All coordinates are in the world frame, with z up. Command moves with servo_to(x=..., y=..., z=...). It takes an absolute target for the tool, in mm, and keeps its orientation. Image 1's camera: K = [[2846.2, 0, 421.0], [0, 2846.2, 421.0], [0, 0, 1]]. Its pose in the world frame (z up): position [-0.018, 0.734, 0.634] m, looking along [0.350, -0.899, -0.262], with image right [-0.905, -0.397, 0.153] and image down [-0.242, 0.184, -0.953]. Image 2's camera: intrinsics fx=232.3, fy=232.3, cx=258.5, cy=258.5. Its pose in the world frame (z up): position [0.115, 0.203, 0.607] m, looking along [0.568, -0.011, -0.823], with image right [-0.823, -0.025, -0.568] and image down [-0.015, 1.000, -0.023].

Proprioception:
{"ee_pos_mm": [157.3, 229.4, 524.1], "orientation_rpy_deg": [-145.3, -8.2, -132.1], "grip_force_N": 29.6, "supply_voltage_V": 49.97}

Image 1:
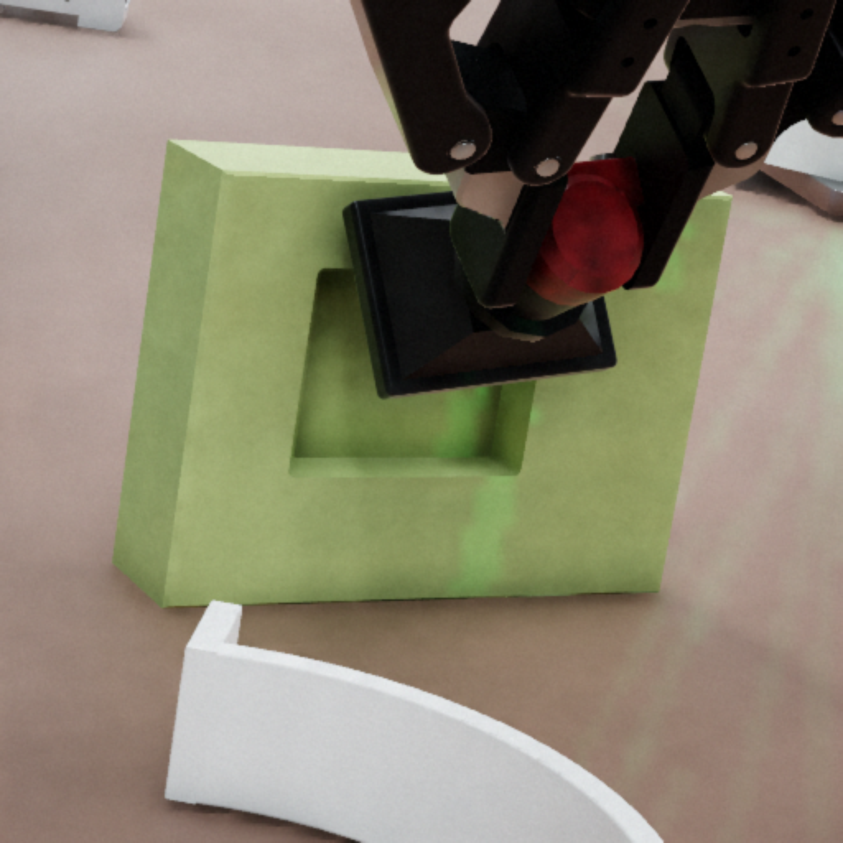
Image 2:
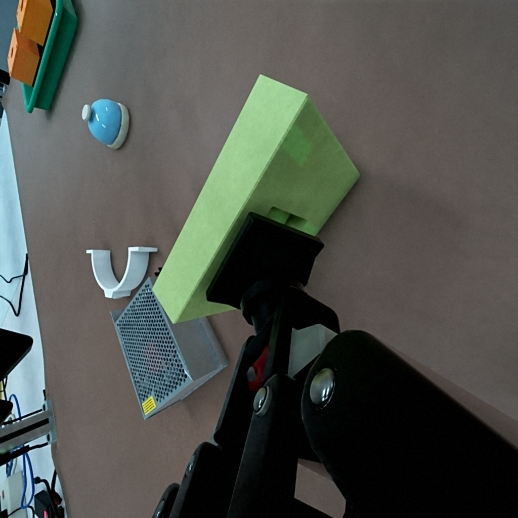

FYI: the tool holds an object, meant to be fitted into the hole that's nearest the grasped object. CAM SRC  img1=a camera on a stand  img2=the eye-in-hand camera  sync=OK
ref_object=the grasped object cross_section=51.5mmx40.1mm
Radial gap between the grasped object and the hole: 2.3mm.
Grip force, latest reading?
29.6 N
